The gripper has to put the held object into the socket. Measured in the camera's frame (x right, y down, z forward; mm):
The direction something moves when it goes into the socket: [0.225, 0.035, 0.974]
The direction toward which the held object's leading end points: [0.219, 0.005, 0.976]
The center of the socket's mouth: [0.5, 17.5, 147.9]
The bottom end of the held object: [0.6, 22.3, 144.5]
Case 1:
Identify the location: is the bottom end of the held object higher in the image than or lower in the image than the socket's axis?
Lower

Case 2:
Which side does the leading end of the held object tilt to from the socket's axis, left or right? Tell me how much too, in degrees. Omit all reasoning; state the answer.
0 degrees

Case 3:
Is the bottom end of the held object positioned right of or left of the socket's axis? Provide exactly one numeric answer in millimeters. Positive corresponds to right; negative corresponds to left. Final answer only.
1

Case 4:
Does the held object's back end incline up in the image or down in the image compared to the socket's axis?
Down
